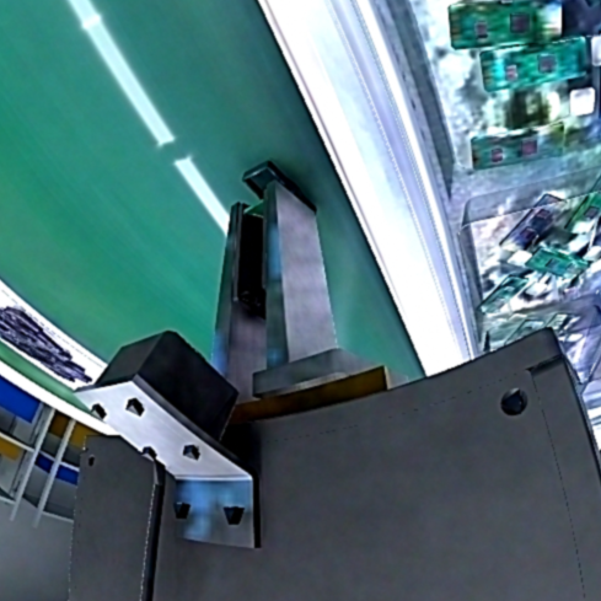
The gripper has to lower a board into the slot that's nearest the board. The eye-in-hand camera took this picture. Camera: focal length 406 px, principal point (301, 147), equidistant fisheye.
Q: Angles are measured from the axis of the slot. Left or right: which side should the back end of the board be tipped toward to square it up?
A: Left
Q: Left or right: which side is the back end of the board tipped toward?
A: Right
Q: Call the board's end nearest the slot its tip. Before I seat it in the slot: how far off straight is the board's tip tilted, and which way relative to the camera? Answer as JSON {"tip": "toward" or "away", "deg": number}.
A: {"tip": "toward", "deg": 13}
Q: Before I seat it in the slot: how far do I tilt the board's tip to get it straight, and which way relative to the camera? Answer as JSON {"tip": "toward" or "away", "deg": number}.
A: {"tip": "away", "deg": 13}
